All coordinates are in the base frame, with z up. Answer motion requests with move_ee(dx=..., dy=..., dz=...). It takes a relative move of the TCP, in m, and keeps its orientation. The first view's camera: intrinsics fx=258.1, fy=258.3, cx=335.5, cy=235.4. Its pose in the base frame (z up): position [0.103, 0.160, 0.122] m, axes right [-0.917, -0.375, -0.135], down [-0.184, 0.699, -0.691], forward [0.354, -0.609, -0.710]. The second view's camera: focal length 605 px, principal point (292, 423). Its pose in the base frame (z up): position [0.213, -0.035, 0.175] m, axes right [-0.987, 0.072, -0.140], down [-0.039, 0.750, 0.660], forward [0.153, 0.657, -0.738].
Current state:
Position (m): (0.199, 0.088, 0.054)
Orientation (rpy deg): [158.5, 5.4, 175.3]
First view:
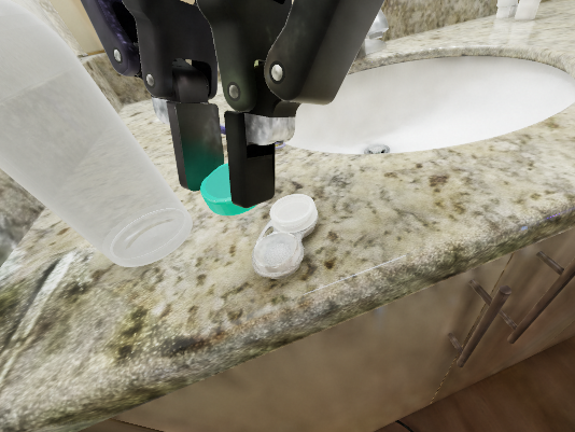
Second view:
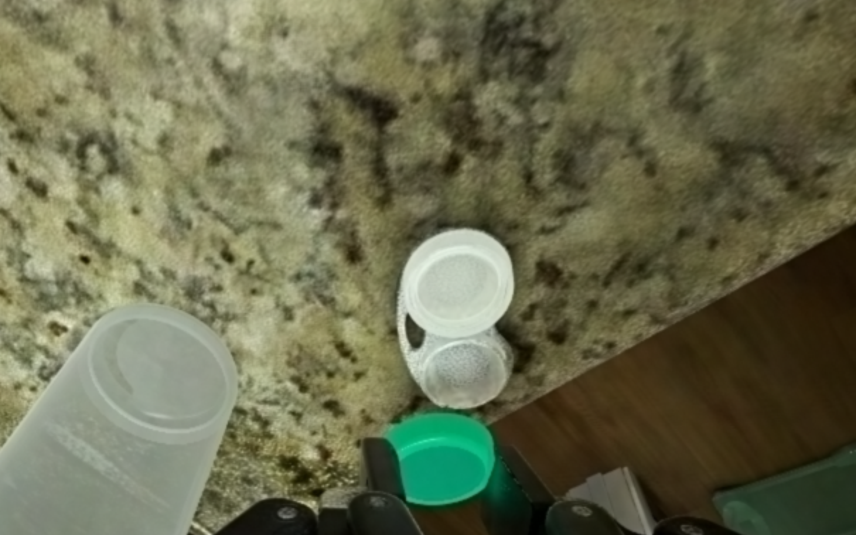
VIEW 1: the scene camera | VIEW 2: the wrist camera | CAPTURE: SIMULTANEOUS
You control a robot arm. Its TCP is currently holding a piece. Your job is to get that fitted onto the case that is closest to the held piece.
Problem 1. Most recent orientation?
[158.5, 5.4, 175.3]
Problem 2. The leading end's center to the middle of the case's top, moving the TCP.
move_ee(dx=-0.010, dy=0.002, dz=-0.037)
